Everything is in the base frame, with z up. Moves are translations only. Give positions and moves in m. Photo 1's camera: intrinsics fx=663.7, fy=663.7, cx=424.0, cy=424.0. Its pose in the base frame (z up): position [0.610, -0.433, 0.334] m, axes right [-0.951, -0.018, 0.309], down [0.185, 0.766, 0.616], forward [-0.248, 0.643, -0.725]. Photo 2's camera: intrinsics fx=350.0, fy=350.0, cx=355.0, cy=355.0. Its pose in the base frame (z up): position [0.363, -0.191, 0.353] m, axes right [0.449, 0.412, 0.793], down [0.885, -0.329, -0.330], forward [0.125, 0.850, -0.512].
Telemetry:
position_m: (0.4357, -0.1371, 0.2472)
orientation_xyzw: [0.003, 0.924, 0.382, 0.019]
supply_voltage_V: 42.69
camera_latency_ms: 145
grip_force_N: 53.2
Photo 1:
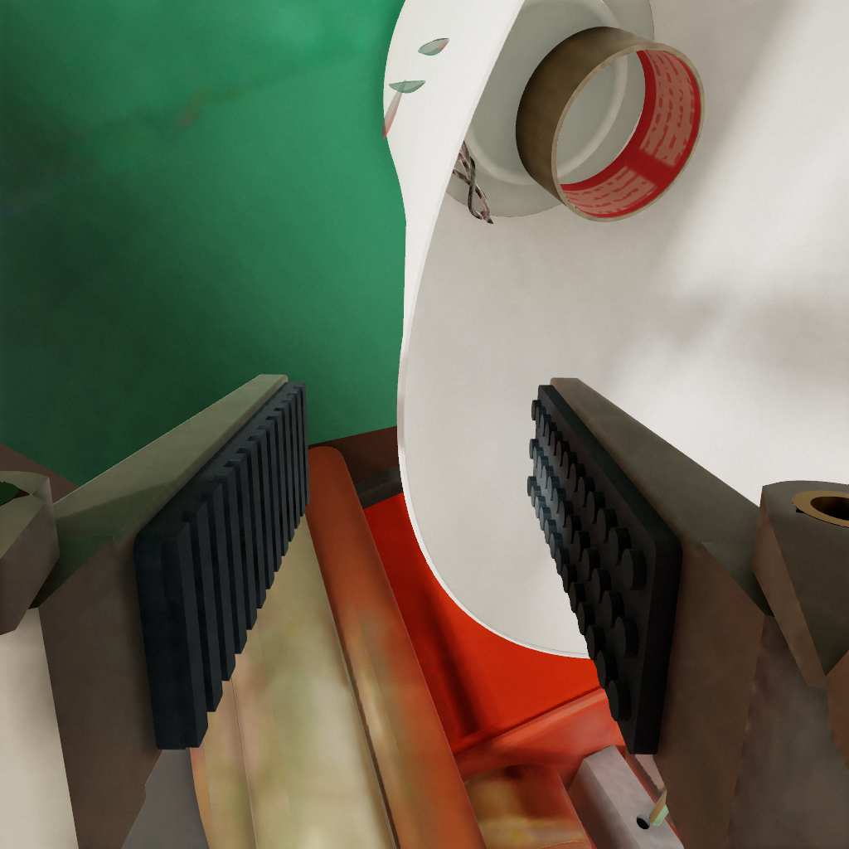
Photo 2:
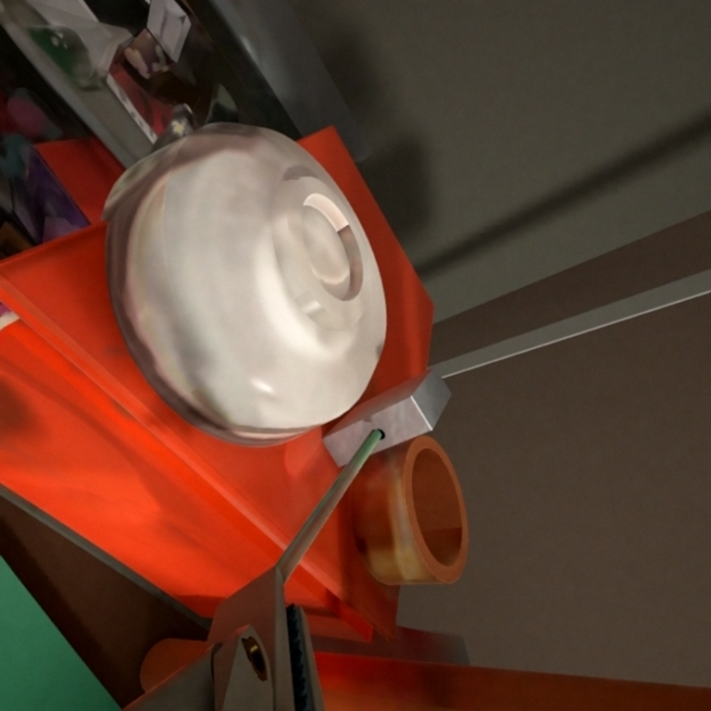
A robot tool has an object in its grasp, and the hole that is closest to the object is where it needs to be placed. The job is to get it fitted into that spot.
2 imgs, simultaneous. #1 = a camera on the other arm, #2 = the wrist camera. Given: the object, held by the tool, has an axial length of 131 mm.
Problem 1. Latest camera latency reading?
145 ms

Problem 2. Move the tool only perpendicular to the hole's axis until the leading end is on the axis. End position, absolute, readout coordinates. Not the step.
(0.4394, -0.1373, 0.2447)

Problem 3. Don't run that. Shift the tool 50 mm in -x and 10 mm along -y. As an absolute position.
(0.3857, -0.1471, 0.2472)
